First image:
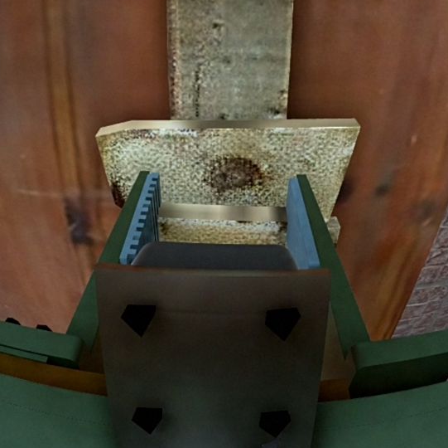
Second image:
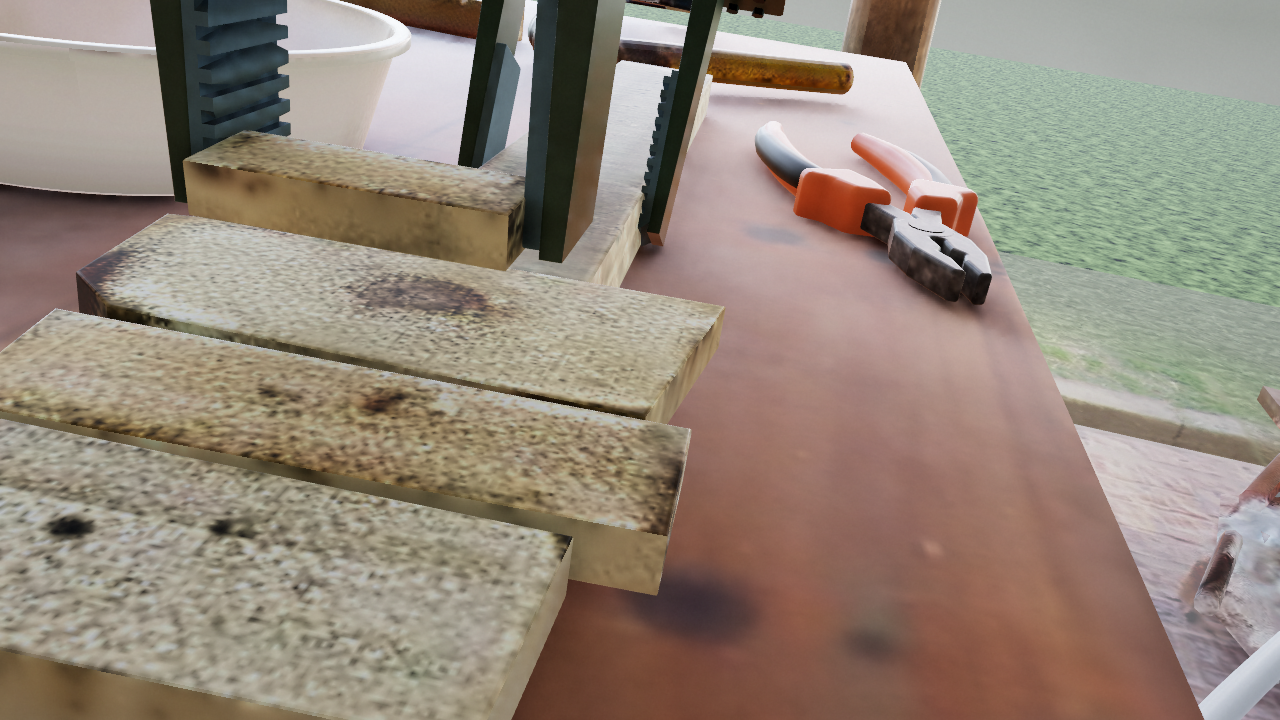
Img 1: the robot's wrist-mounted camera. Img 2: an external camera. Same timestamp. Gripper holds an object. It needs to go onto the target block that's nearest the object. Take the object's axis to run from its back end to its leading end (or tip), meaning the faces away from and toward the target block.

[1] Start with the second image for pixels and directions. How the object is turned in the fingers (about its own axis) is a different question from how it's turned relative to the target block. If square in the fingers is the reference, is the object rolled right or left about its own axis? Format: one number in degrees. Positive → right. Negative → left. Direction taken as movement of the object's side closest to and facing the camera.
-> -1

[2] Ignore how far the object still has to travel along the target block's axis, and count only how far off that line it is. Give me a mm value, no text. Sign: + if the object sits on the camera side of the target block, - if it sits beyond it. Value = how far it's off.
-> 6.5

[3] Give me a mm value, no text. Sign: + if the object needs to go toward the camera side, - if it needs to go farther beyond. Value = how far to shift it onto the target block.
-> -6.5

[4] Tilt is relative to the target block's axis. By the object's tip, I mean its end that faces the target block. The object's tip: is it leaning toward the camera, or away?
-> away

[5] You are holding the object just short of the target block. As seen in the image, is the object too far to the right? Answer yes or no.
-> No

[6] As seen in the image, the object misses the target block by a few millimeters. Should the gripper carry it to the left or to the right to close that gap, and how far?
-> To the right, 5.4 mm

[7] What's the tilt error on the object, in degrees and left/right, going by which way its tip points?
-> 3° right

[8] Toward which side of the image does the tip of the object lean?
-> Right
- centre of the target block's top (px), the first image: (228, 183)
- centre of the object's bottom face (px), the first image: (221, 220)
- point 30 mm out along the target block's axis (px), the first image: (230, 228)
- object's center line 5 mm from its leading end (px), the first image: (221, 229)
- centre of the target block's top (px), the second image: (401, 300)
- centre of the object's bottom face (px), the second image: (369, 224)
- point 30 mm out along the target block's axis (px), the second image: (409, 120)
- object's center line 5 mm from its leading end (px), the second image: (368, 193)
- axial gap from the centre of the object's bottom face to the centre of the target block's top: 14.9 mm
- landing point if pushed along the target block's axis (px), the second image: (366, 314)
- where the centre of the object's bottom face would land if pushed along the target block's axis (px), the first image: (221, 199)

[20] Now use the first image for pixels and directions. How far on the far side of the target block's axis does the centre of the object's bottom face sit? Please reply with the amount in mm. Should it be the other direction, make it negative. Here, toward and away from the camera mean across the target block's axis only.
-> 7.9
